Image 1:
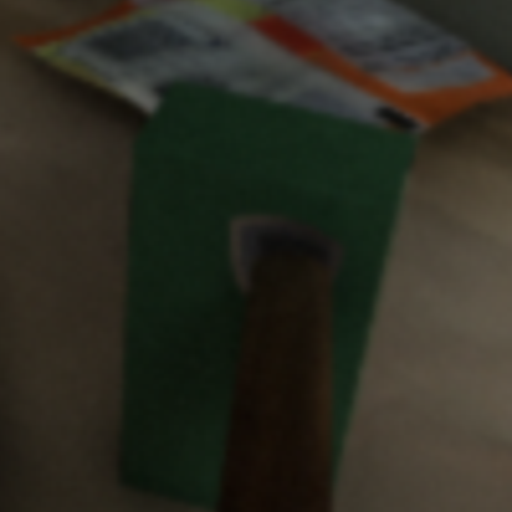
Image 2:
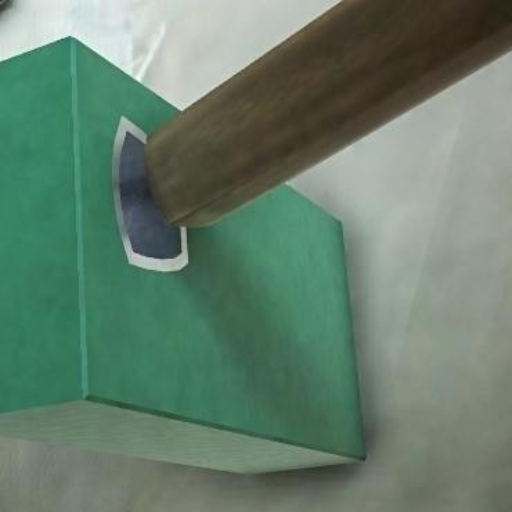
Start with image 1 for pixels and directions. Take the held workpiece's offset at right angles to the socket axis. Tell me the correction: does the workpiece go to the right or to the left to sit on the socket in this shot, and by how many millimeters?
To the left, 2.4 millimeters

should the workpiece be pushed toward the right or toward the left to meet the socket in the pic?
toward the left

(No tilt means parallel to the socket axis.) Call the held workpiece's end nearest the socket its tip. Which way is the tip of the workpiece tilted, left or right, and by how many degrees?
Left, 8 degrees

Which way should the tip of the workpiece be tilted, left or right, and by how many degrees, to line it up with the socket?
Right, 8 degrees

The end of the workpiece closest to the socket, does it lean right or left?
It leans left.

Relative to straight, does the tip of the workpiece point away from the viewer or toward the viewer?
away

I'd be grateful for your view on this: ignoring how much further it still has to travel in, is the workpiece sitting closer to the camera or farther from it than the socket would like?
farther

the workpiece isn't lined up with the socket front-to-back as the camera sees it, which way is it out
back, away from the camera
